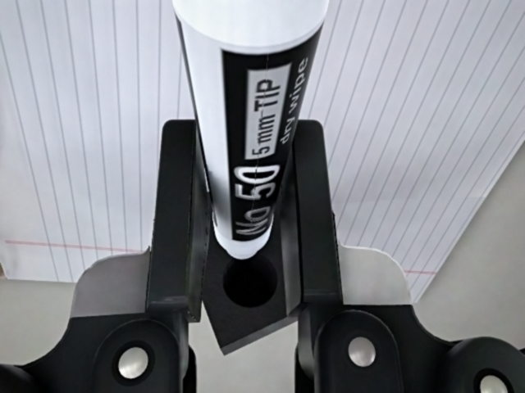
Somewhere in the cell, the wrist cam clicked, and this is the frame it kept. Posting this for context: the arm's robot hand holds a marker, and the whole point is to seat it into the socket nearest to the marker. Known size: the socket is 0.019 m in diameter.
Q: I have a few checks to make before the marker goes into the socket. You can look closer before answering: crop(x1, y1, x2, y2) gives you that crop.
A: crop(120, 130, 340, 350)
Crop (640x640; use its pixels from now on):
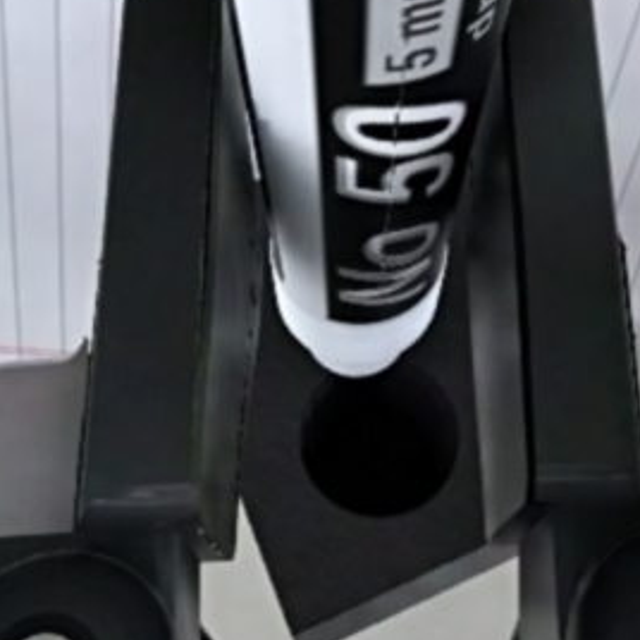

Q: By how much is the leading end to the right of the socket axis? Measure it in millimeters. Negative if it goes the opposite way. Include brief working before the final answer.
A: Leading end at (356, 325), socket at (379, 434)
Gap along the axis ≈ 9.0 mm
Pushed straight in, it lands at (355, 350)
Its miss has a component of 29.6 px to the left
Scale that way ≈ 8.3 px/mm
Offset = 29.6 / 8.3 = 3.6 mm
Final answer: -3.6

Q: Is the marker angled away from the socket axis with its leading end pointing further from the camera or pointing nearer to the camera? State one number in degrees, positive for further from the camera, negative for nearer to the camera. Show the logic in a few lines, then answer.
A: If it were straight, the marker would be seen about 20° from end-on
It's seen about 19° from end-on
Its rear end leans 20 - 19 = 1° nearer to the camera, so its leading end points further from the camera
Final answer: 1

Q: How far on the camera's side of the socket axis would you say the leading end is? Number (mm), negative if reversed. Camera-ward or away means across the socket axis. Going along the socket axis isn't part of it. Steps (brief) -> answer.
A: Leading end at (356, 325), socket at (379, 434)
Gap along the axis ≈ 9.0 mm
Pushed straight in, it lands at (355, 350)
Its miss has a component of 82.5 px further from the camera
Scale that way ≈ 8.11 px/mm
Offset = 82.5 / 8.11 = 10.2 mm
Final answer: -10.2

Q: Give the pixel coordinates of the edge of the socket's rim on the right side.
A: (459, 439)

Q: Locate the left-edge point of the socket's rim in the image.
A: (299, 429)

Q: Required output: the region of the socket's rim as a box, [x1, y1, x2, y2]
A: [298, 357, 459, 517]

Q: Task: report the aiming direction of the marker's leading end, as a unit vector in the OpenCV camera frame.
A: [-0.06, 0.44, 0.90]

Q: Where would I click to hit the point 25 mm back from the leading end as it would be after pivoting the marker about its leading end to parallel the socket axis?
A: (358, 236)
